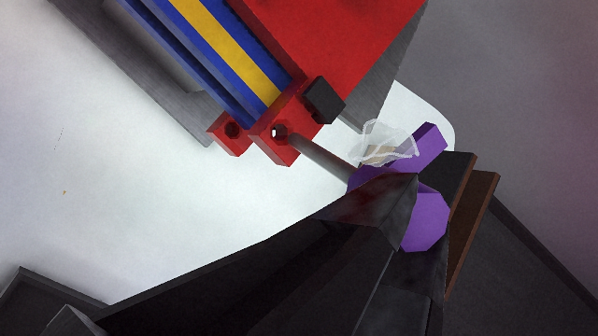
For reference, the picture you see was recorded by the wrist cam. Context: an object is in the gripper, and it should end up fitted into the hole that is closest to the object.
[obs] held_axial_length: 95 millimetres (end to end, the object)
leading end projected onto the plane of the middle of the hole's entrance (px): (289, 136)
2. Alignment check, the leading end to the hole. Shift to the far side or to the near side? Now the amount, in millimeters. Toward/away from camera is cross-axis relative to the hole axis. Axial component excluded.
near side, 4.0 mm
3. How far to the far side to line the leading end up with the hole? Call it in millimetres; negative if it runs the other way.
-4.0
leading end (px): (290, 136)
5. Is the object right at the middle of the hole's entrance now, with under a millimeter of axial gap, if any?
yes
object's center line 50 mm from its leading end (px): (341, 170)
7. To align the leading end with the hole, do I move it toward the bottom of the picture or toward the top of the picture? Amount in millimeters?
up, 1.7 mm
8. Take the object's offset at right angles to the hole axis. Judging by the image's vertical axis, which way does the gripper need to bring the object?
Up
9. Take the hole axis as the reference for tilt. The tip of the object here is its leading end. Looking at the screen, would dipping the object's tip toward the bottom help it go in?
Yes
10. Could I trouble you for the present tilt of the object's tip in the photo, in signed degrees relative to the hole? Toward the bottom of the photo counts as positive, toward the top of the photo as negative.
-11°
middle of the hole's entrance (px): (282, 132)
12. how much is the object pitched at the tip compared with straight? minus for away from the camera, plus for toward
-7°
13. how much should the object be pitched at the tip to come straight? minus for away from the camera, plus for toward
+7°
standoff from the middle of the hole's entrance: 0.6 mm
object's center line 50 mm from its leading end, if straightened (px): (359, 141)
